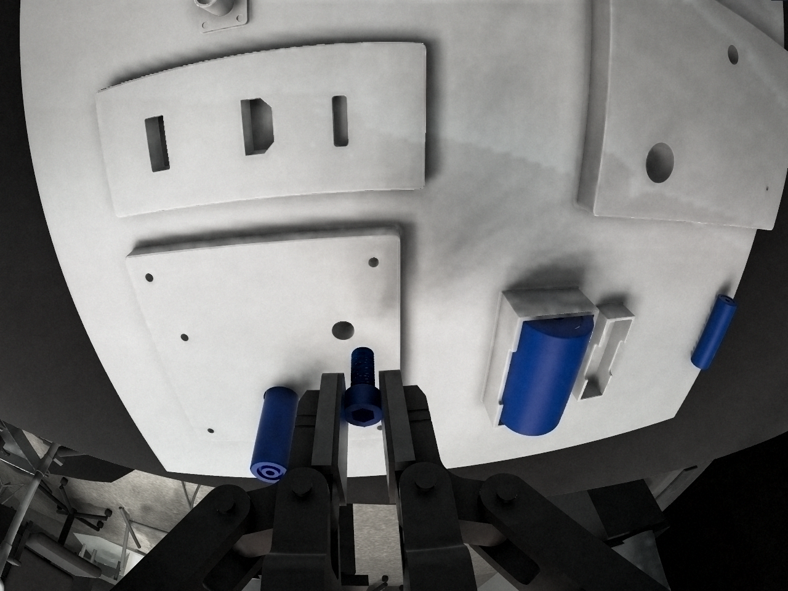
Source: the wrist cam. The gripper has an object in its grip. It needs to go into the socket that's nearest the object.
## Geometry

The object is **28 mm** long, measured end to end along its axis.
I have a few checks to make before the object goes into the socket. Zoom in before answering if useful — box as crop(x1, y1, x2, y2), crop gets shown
crop(310, 300, 450, 440)
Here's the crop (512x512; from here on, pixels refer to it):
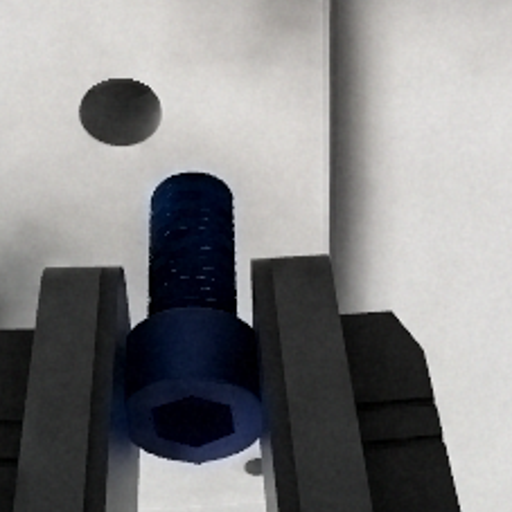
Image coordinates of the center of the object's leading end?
(191, 197)
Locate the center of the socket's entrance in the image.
(120, 113)
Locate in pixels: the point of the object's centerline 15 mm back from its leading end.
(192, 309)
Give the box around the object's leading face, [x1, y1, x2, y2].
[150, 167, 233, 226]
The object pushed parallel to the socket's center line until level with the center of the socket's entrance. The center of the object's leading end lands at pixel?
(188, 111)
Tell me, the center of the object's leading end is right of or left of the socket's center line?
Right
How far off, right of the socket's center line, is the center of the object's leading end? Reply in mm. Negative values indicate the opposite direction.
7.3
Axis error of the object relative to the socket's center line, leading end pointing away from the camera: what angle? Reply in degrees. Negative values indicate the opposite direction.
-5
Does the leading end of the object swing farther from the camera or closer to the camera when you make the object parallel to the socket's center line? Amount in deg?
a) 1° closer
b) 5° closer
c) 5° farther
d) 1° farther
c
